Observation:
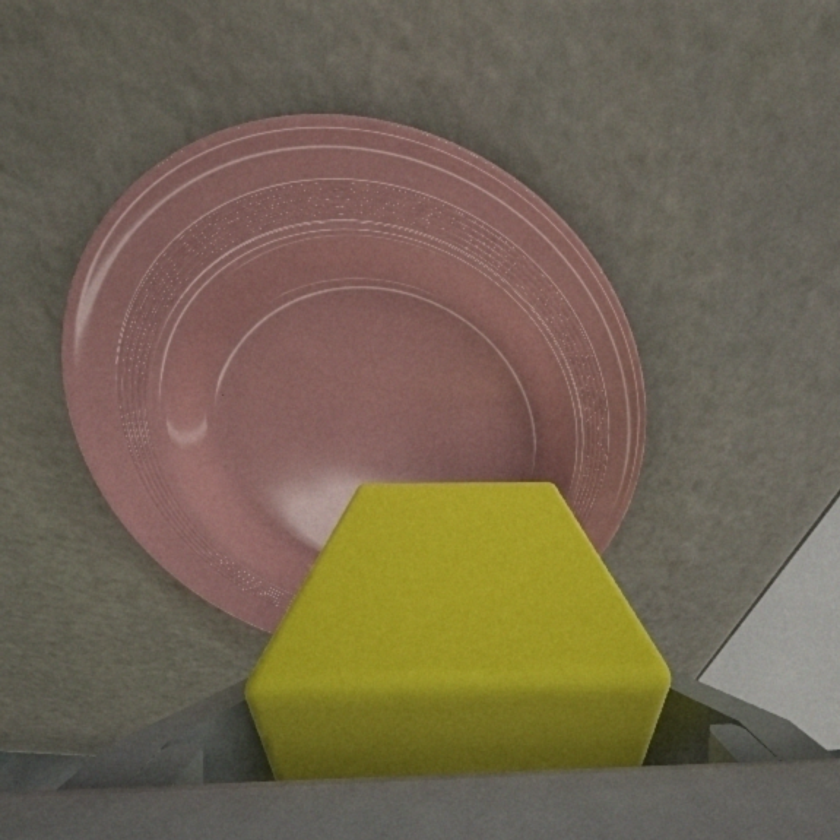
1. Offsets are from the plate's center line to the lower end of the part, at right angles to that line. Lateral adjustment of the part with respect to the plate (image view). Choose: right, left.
Left
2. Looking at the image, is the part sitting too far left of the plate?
No
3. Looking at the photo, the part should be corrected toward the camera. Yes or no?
Yes
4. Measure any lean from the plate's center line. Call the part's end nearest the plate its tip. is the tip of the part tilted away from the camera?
yes
